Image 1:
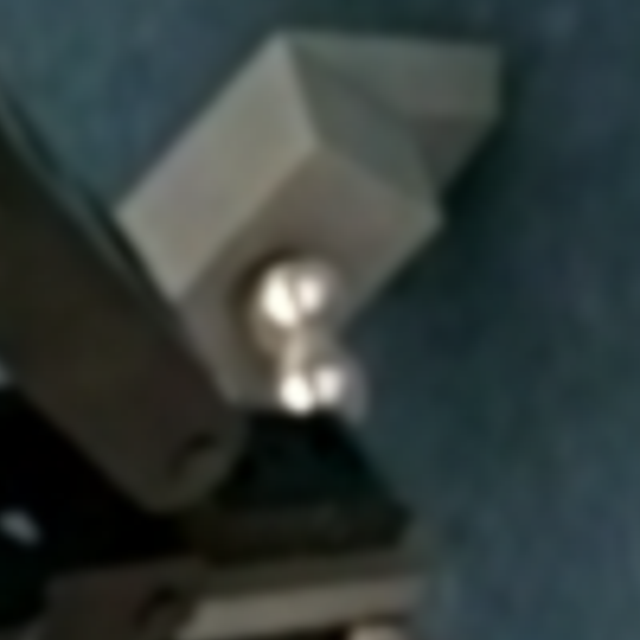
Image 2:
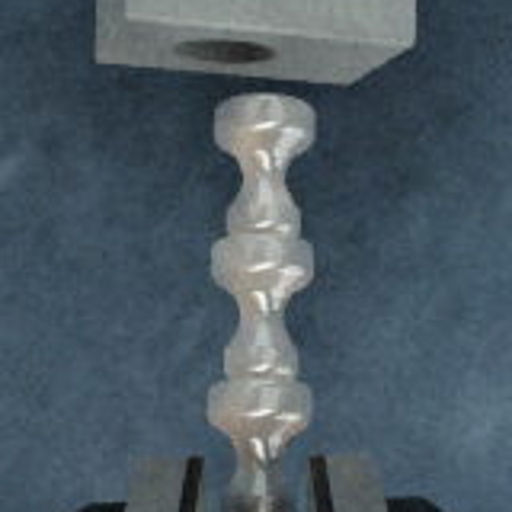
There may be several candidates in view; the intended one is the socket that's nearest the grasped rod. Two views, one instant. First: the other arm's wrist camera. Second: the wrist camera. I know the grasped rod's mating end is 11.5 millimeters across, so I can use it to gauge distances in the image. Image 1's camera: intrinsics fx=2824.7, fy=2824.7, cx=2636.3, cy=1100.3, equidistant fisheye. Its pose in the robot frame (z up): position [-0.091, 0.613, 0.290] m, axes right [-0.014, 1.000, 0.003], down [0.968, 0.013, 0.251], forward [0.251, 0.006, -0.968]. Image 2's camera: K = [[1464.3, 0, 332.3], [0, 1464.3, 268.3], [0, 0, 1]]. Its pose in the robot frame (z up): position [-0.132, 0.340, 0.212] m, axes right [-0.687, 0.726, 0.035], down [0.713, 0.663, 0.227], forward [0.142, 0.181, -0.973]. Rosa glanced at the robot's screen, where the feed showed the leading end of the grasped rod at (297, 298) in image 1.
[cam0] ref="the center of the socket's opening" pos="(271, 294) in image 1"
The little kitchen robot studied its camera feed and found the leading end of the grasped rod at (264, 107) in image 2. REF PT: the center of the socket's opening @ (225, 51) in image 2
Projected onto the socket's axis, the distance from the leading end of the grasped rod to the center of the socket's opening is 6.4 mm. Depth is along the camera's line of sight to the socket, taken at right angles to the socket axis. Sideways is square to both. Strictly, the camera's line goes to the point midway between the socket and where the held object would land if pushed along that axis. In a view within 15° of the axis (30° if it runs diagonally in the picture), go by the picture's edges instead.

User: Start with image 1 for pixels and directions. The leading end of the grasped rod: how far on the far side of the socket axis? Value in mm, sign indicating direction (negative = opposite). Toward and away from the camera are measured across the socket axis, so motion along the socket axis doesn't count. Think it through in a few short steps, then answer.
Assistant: Image 1: leading end at (297, 298), socket at (271, 294)
Image 2: leading end at (264, 107), socket at (225, 51)
Let g be the gap along the axis, d the offset away from image 1's camera, and s the offset to the right in image 1
s ≈ 2.9 mm
In image 1 it looks 1.7 mm out along the axis: 0.7 g + 0.71 d = 1.7
In image 2 it looks 6.1 mm out along the axis: 0.98 g + 0.15 d + 0.15 s = 6.1
Solving: g = 6.4 mm, d = -3.9 mm
=> -3.9
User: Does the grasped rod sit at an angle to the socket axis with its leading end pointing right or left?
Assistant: right
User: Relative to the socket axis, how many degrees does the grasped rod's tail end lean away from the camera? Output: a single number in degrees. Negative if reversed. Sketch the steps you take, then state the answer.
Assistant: If it were straight, the grasped rod would be seen about 45° from end-on
It's seen about 39° from end-on
Its tail end leans 45 - 39 = 6° closer to the camera, so its leading end points farther from the camera
=> -6
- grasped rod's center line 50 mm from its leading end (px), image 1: (361, 593)
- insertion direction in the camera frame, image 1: [-0.62, -0.78, 0.10]
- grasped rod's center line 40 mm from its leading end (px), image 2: (260, 456)
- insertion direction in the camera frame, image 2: [0.03, -1.00, 0.07]
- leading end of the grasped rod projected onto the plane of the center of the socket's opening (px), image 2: (266, 52)
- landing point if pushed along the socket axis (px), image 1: (285, 261)
